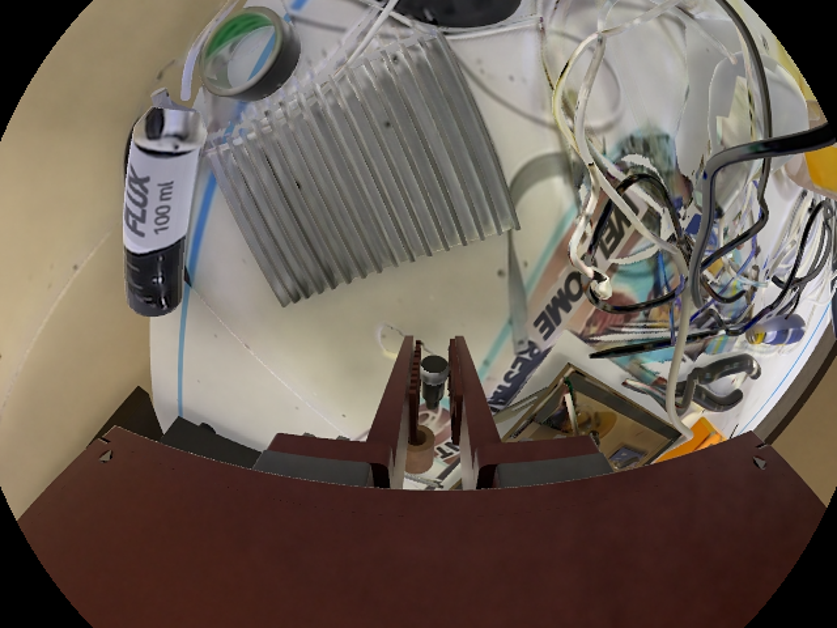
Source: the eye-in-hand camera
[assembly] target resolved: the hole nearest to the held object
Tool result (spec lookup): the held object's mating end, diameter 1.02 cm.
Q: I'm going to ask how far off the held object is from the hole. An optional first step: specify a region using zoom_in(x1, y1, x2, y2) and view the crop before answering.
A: zoom_in(310, 280, 520, 490)
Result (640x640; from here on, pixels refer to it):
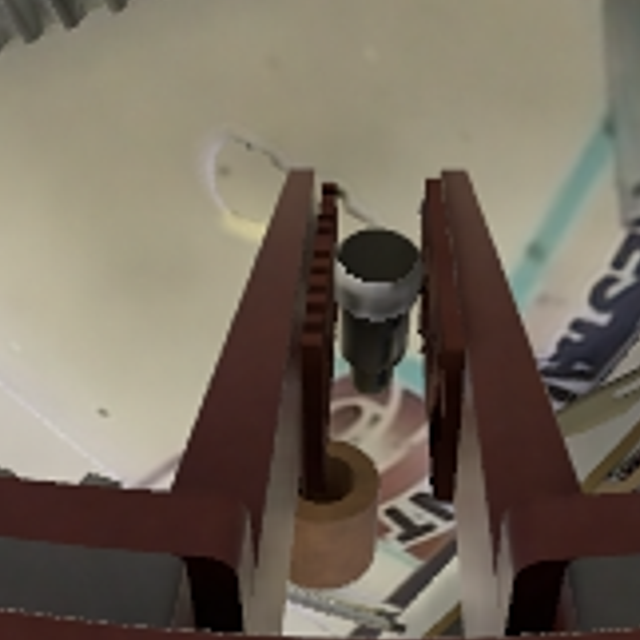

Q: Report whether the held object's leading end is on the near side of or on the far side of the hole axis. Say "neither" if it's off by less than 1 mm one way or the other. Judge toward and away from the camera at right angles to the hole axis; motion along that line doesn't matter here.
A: near side

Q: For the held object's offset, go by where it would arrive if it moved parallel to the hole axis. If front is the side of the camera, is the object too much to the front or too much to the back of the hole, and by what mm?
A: Too much to the front, 8.0 mm.

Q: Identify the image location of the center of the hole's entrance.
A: (322, 478)

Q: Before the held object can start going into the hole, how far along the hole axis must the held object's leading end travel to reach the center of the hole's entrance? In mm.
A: 34.1 mm

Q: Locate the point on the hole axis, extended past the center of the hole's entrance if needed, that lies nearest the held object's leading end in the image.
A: (323, 343)

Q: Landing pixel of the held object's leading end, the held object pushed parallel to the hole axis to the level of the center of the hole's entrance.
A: (364, 512)

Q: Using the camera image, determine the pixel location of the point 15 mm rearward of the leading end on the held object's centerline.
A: (374, 316)

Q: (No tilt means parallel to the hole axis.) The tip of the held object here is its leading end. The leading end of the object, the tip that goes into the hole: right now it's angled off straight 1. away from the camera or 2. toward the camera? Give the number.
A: 1

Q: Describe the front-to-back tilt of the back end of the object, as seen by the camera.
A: Leaning toward the camera

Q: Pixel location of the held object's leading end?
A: (371, 377)

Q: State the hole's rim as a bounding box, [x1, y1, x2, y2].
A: [289, 454, 356, 503]

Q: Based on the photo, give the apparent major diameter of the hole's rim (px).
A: 67 px

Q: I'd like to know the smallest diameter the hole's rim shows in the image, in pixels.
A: 49 px

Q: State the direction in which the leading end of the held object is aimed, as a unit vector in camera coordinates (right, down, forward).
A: [0.00, 0.80, 0.60]
